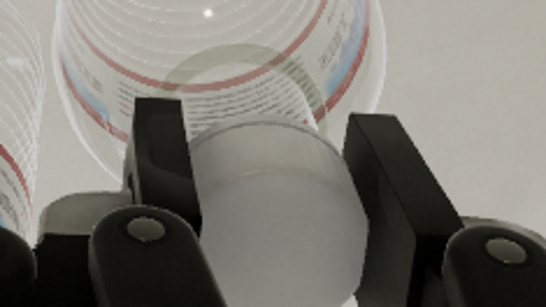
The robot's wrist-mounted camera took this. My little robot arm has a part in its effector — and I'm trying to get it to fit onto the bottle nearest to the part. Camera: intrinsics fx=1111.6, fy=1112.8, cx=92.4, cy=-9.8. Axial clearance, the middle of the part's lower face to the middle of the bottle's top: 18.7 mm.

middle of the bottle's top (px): [237, 129]
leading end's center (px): [256, 199]
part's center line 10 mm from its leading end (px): [266, 236]
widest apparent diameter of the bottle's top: 182 px
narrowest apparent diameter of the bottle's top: 160 px
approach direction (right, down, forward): [0.00, -0.36, 0.93]
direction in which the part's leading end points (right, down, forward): [-0.01, -0.34, 0.94]
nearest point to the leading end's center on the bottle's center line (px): [253, 189]
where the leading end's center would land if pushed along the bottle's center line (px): [240, 139]

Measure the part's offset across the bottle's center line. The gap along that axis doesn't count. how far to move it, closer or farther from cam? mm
closer, 2 mm

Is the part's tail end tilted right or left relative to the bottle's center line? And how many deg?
0°
